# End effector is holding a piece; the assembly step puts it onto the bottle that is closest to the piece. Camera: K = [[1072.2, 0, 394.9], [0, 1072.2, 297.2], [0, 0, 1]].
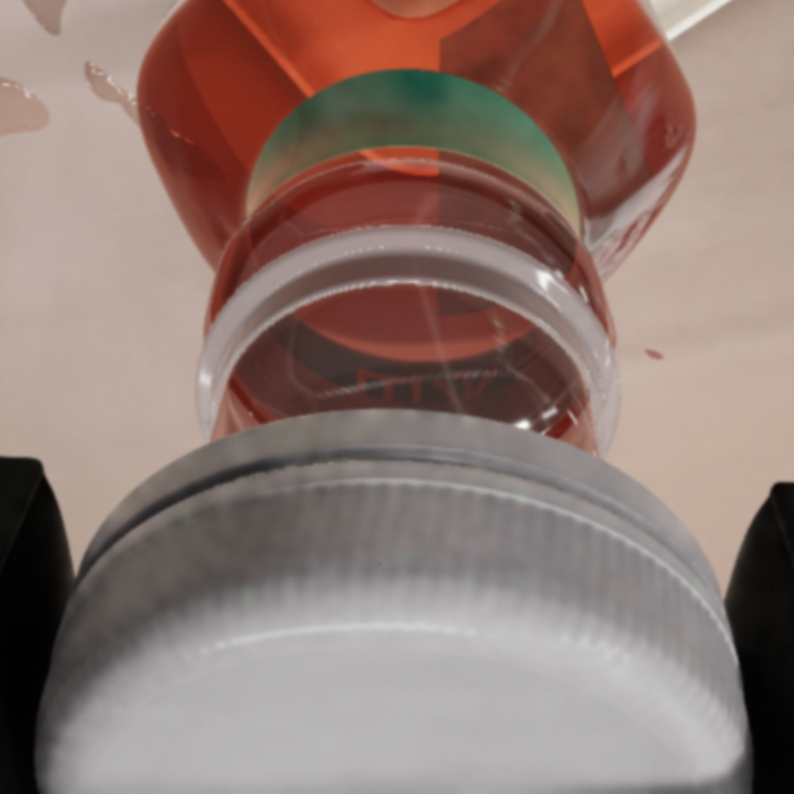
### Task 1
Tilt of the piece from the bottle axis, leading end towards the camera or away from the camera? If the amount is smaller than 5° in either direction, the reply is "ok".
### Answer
ok
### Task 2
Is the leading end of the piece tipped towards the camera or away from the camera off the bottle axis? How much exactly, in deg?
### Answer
1° towards
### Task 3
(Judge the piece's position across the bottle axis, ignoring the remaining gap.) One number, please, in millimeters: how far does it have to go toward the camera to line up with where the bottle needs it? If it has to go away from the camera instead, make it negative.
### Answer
-12 mm
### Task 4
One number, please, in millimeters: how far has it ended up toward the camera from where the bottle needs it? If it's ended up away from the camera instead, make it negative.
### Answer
+12 mm
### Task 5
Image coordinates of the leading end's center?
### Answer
[396, 648]
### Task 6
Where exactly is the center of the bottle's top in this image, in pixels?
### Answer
[401, 521]
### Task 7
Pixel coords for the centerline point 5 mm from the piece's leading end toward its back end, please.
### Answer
[393, 719]
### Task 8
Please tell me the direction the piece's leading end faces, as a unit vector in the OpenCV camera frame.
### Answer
[0.03, -0.58, 0.82]
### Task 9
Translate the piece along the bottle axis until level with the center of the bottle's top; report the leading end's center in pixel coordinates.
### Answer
[404, 414]
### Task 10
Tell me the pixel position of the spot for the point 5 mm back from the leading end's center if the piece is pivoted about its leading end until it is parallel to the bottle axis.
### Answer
[394, 718]
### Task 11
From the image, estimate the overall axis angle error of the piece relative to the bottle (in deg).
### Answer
1
